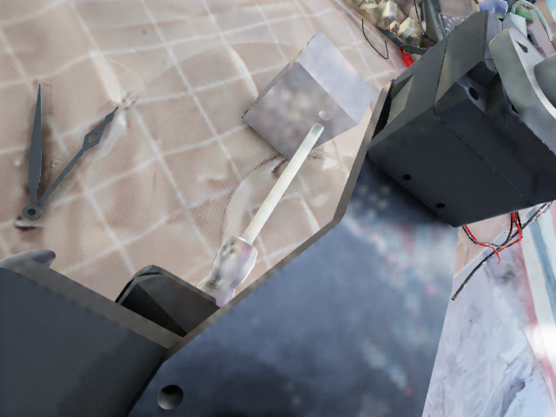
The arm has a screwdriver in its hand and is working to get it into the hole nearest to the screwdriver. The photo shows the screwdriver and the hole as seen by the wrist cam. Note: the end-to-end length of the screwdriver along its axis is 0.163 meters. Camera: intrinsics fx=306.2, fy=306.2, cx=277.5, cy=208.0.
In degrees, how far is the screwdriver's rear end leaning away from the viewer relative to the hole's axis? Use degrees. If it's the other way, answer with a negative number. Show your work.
If it were straight, the screwdriver would be seen about 49° from end-on
It's seen about 54° from end-on
Its rear end leans 54 - 49 = 5° away from the viewer, so its leading end points toward the viewer
Answer: +5

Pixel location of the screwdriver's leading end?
(319,126)

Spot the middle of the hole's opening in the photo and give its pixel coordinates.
(324,115)

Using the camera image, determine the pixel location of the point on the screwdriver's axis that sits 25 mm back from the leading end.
(299,159)

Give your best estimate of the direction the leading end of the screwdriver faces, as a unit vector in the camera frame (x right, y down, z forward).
[0.47, -0.82, 0.33]

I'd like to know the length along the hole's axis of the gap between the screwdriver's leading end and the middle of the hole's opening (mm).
9.6

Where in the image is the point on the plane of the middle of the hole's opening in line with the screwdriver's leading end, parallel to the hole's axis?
(325,115)

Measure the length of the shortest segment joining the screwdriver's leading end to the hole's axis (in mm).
0.6
